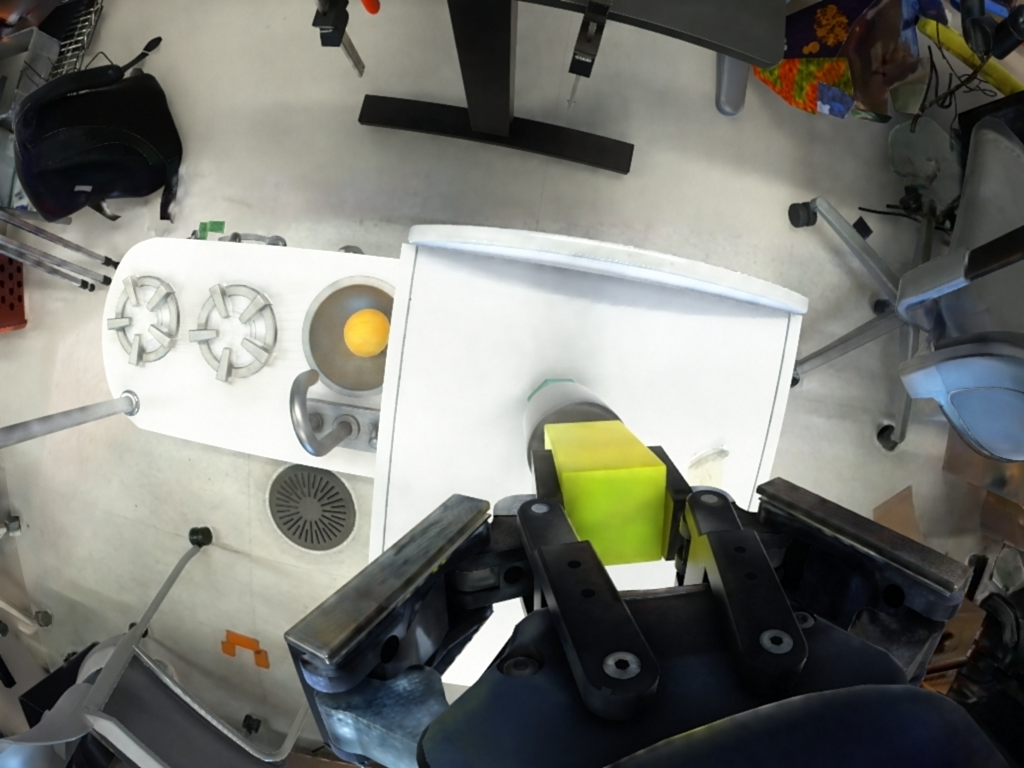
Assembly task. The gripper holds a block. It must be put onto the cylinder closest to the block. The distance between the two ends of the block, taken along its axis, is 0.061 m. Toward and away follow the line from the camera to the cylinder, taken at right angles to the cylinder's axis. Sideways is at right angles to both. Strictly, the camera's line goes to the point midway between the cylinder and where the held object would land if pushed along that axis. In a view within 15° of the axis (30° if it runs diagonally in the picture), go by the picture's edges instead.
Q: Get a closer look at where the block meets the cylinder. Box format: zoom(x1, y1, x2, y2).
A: zoom(490, 330, 710, 550)
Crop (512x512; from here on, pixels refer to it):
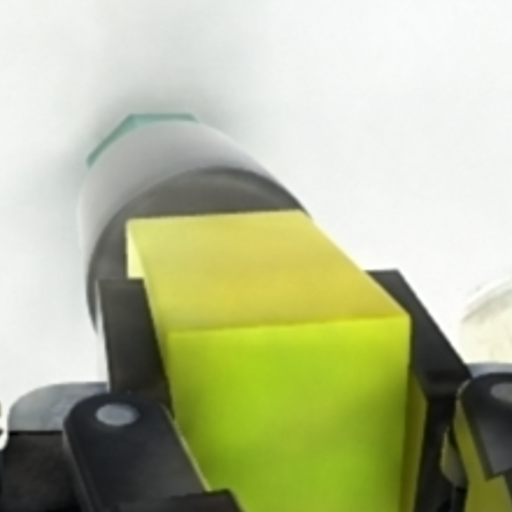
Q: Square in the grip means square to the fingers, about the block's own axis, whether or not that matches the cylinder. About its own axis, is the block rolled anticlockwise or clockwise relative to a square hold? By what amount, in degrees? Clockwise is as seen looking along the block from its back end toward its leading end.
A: Anticlockwise, 1°
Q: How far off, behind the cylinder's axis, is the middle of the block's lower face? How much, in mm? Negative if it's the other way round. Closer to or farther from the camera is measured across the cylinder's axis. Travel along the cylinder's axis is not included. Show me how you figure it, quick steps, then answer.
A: Leading end at x=217, y=301, cylinder at x=211, y=290
Gap along the axis ≈ 12.3 mm
Pushed straight on, it lands at x=207, y=281
Its miss has a component of 10.6 px toward the viewer
Scale that way ≈ 5.4 px/mm
Offset = 10.6 / 5.4 = 2.0 mm
=> -2.0
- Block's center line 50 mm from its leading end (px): x=273, y=409
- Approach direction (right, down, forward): [-0.01, -0.15, 0.99]
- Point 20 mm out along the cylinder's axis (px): x=228, y=325
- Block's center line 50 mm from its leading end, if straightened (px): x=272, y=412
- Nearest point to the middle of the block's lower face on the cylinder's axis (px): x=221, y=311
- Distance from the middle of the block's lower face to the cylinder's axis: 2.0 mm
